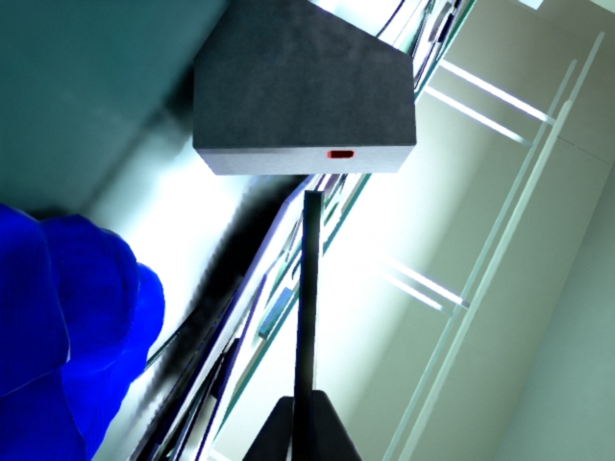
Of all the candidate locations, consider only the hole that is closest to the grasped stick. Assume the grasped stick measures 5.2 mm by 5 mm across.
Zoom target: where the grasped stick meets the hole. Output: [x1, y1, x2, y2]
[190, 80, 420, 310]
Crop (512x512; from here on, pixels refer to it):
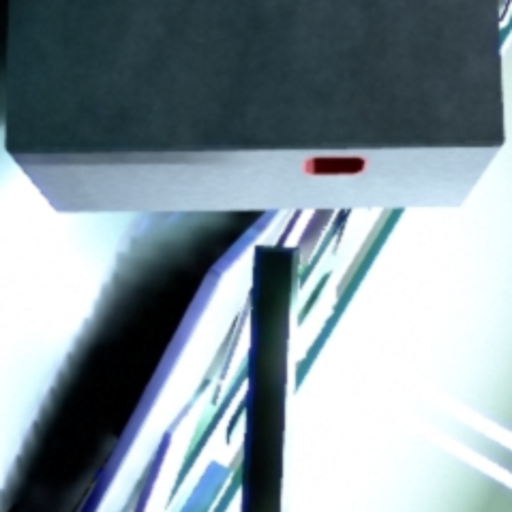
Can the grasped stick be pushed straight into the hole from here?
Not yet. Tilt the grasped stick's tail end 4 degrees right, pivoting on its leading end. Move the grasped stick 6.9 mm right and 4.3 mm farther from the camera. Then slide it straight in.
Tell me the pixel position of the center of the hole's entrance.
(334, 166)
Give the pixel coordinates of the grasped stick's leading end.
(277, 249)
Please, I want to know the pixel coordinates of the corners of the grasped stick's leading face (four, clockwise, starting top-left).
(253, 243), (300, 245), (300, 255), (255, 253)
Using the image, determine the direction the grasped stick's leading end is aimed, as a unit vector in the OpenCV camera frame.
[0.05, -0.99, 0.14]
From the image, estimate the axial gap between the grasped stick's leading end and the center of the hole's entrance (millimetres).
11.1
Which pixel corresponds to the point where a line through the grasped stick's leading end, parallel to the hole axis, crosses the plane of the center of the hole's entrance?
(276, 156)
